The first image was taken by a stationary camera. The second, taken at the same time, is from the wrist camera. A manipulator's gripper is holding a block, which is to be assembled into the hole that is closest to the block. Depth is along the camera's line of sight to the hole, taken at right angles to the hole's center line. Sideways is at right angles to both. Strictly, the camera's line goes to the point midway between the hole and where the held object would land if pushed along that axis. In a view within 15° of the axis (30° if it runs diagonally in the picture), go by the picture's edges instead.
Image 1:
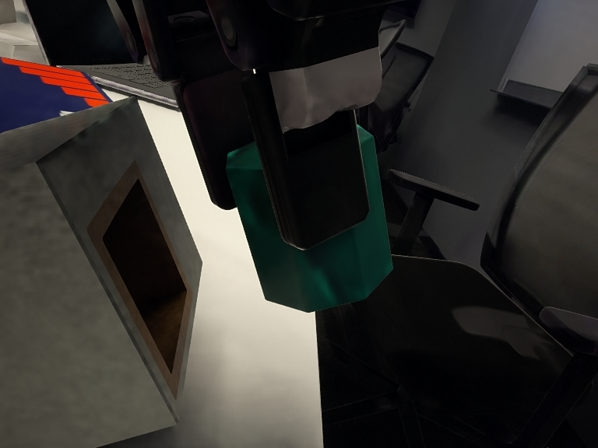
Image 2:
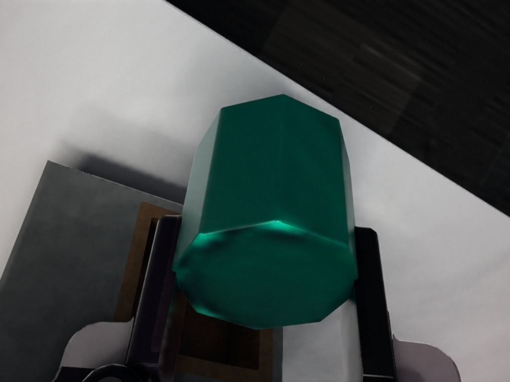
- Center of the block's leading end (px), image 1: (246, 227)
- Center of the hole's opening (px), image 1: (153, 269)
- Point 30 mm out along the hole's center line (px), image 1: (257, 240)
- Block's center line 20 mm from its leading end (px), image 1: (315, 209)
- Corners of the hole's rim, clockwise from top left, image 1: (138, 178), (187, 291), (171, 375), (100, 235)
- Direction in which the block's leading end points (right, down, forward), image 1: [-0.97, 0.25, -0.02]
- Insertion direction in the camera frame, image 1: [-0.96, 0.27, -0.01]
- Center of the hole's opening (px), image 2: (202, 291)
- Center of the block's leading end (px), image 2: (234, 253)
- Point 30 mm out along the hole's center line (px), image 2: (246, 240)
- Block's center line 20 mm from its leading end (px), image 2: (271, 210)
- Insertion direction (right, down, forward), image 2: [-0.46, 0.57, 0.69]
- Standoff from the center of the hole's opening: 27.9 mm
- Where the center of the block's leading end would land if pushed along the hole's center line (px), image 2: (193, 299)
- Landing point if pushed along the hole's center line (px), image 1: (150, 254)

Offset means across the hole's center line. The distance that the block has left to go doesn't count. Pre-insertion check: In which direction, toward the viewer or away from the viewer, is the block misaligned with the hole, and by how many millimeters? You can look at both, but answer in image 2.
Toward the viewer, 4.3 mm

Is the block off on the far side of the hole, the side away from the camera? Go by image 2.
No

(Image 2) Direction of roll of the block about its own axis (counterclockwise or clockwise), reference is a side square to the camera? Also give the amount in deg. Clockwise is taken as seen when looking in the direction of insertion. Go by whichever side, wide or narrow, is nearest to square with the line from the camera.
27 degrees counterclockwise

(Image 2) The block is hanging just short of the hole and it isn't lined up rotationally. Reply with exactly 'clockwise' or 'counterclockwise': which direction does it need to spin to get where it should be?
counterclockwise

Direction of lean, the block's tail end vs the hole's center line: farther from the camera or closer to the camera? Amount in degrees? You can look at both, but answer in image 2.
1 degree farther

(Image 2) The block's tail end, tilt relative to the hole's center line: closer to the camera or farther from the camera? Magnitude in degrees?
1 degree farther
